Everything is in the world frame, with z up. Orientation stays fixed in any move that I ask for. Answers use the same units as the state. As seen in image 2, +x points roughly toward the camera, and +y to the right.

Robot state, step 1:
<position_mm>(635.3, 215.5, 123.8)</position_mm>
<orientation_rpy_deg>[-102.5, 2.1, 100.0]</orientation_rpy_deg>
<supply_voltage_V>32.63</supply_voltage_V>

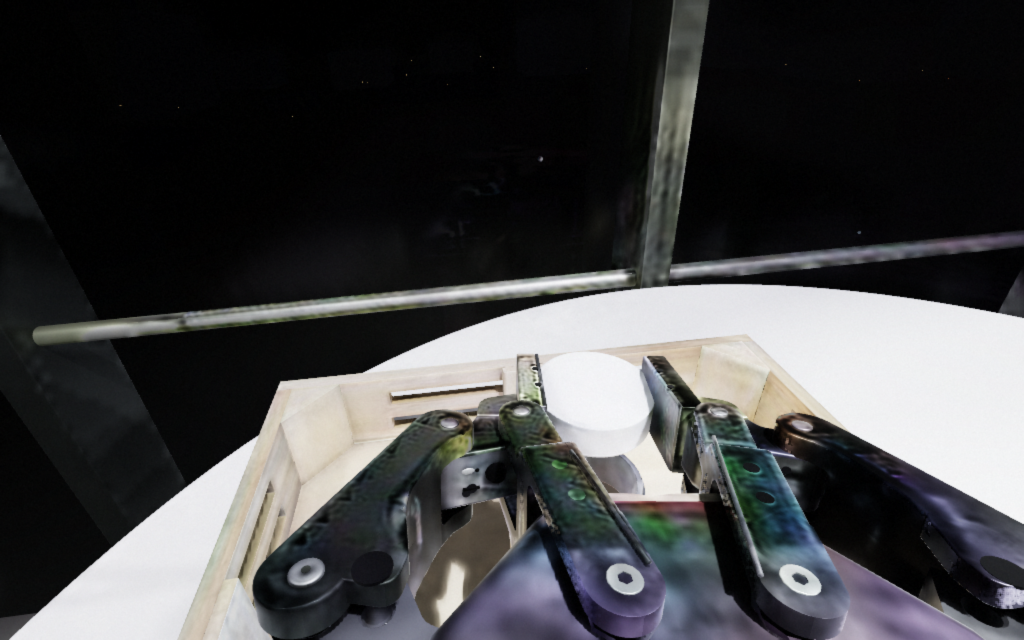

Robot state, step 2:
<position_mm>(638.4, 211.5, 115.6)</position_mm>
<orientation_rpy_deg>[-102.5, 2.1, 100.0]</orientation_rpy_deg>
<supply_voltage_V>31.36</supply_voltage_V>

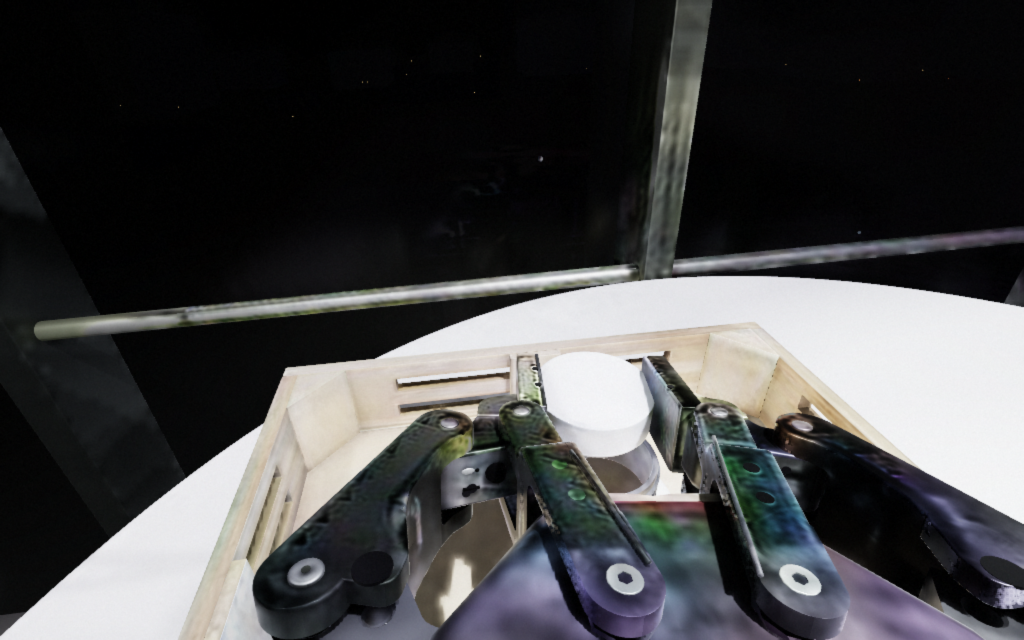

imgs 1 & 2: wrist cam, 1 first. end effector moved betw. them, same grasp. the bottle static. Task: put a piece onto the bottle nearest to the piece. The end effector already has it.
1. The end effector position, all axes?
(638.4, 211.5, 115.6)

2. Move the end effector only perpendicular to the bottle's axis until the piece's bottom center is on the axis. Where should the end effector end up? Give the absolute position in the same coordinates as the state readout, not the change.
(646.4, 217.3, 115.6)
